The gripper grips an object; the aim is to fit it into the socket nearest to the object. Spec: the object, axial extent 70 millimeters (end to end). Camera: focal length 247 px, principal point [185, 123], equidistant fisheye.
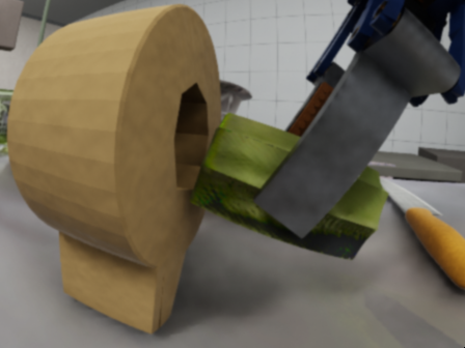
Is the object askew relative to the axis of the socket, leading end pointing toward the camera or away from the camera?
Toward

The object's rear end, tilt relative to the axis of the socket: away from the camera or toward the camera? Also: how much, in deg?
7 degrees away
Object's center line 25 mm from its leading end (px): [267, 181]
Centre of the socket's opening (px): [193, 138]
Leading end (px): [209, 158]
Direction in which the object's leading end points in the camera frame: [-0.90, -0.35, 0.25]
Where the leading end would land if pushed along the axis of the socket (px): [196, 156]

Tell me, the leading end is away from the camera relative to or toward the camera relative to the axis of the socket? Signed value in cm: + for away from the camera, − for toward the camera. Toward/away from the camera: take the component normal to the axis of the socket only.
0.53
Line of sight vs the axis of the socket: 72 degrees

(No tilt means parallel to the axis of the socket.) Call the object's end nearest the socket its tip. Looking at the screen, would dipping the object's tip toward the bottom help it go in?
Yes
